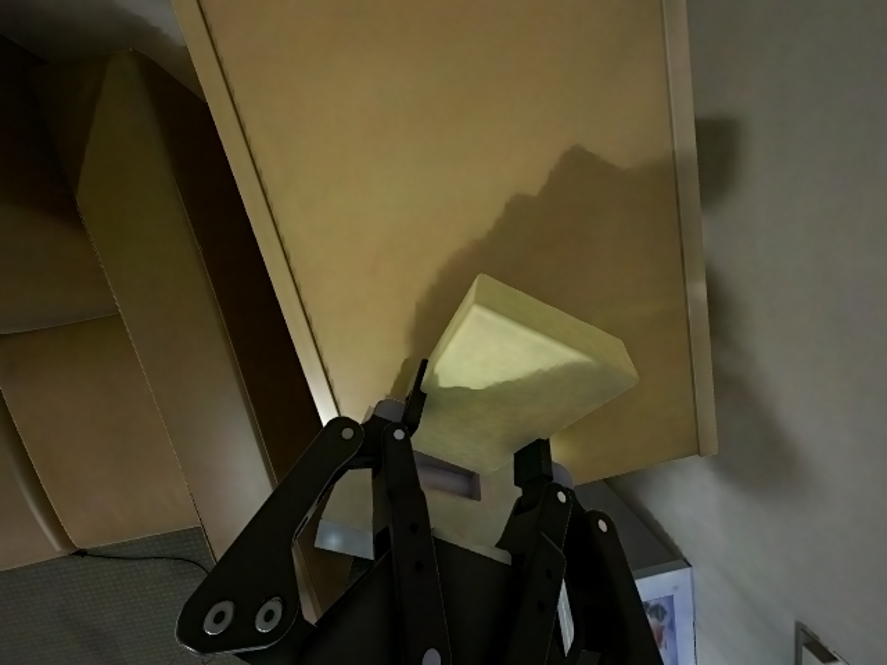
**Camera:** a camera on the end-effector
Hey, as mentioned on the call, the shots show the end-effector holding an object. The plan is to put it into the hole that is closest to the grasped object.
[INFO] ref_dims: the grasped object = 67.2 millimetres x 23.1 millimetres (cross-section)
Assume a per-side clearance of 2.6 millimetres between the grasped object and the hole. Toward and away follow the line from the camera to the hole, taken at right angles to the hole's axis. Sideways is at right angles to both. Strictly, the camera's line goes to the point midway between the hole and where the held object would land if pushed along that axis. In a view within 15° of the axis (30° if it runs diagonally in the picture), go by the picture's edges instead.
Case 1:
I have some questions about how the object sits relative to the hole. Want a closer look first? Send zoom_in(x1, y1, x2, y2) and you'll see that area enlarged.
zoom_in(200, 210, 610, 620)
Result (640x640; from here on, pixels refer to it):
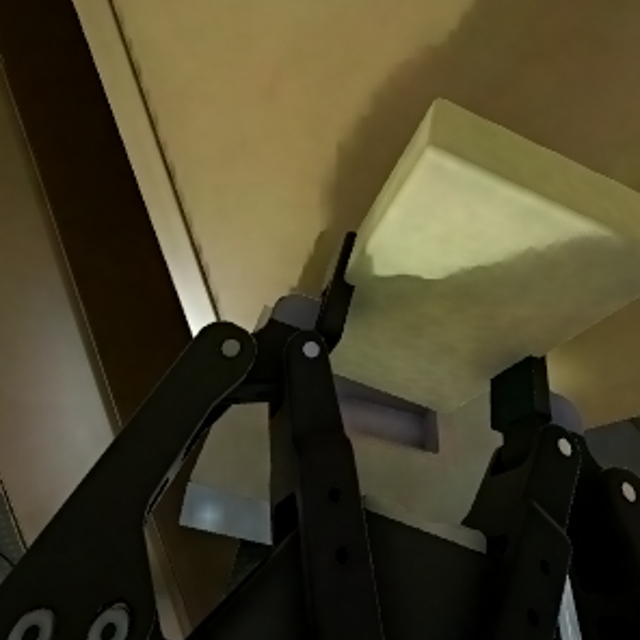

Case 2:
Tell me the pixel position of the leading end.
[377, 361]

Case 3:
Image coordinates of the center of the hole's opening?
[363, 404]

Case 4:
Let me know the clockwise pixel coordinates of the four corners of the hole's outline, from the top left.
[293, 358], [435, 397], [439, 454], [277, 412]

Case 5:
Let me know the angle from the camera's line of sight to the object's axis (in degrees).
31°

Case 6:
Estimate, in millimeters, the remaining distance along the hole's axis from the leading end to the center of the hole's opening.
30.9 mm

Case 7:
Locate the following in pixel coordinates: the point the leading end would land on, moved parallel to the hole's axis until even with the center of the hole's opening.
[355, 407]

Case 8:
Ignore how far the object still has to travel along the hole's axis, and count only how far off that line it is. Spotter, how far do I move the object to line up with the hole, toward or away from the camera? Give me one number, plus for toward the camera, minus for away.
-3.3 mm

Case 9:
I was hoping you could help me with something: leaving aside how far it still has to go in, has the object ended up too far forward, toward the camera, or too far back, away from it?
forward

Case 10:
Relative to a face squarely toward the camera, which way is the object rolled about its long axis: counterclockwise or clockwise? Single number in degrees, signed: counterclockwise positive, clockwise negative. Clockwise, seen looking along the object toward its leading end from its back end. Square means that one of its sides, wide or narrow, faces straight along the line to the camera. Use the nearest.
31

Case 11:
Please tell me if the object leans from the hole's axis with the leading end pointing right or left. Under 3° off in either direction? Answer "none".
left

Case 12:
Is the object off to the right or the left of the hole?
It's off to the left.

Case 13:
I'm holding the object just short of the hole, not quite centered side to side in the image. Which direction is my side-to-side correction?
Rightward.

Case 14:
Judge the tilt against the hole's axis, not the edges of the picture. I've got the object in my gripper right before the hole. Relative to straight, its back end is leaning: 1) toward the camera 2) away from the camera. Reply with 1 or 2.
1

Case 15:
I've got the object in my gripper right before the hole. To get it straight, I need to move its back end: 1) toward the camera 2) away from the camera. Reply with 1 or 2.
2

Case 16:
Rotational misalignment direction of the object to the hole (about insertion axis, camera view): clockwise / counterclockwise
clockwise

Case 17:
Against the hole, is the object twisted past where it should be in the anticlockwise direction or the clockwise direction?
clockwise

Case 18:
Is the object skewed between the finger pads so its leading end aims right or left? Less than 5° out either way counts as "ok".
ok

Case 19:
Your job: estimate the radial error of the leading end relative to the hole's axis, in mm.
4.1 mm
